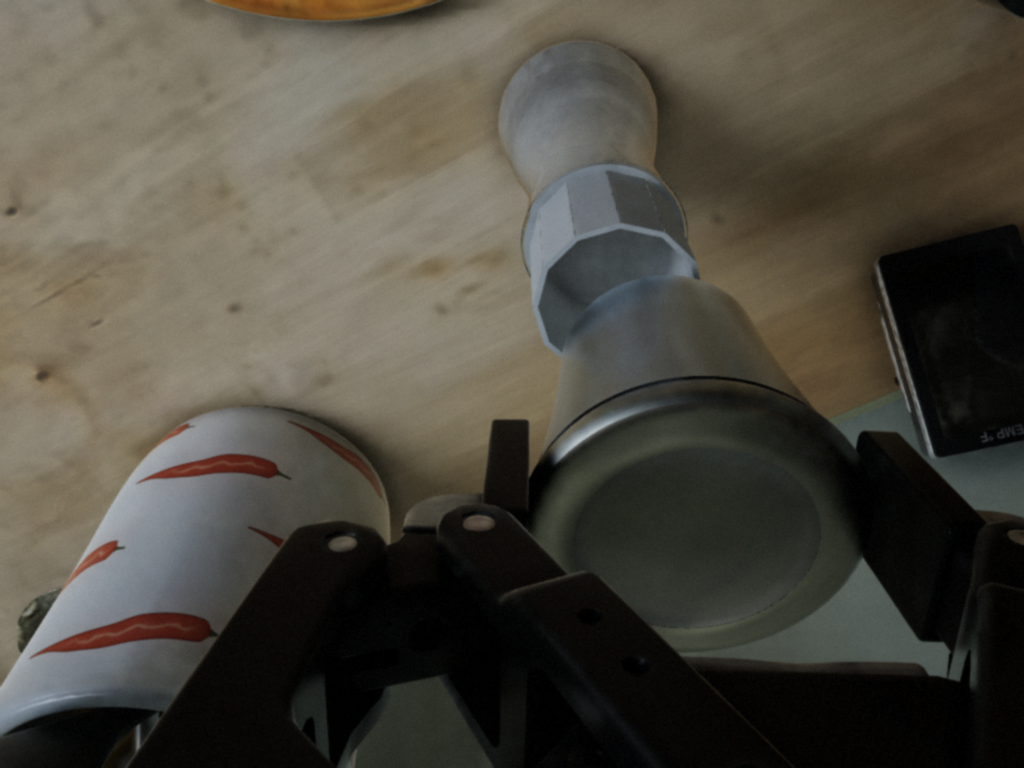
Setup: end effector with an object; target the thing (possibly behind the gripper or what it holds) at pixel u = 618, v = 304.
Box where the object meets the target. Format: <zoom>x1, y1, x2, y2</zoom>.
<zoom>420, 140, 920, 640</zoom>
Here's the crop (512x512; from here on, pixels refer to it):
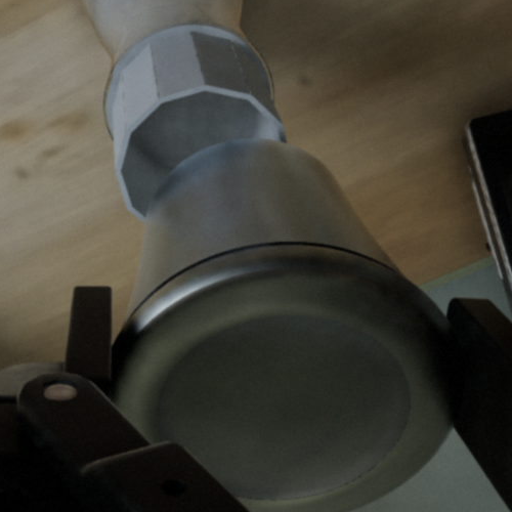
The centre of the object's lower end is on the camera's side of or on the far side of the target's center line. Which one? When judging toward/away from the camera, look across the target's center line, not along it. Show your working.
Leading end at (245, 228), target at (203, 168)
Gap along the axis ≈ 9.7 mm
Pushed straight on, it lands at (239, 208)
Its miss has a component of 48.1 px away from the camera
Scale that way ≈ 3.58 px/mm
Offset = 48.1 / 3.58 = 13.4 mm
Answer: far side
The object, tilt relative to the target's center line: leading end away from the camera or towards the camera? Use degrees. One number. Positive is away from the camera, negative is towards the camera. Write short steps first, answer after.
If it were straight, the object would be seen about 32° from end-on
It's seen about 33° from end-on
Its rear end leans 33 - 32 = 1° away from the camera, so its leading end points towards the camera
Answer: -1
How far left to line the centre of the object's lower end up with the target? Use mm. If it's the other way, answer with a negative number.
+6.1
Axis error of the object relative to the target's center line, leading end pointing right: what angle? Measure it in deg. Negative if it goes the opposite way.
+3
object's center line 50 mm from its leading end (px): (272, 366)
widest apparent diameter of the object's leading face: 204 px
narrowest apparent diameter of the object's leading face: 169 px
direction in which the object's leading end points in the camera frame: [0.04, -0.55, 0.84]
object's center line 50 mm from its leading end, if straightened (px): (282, 360)
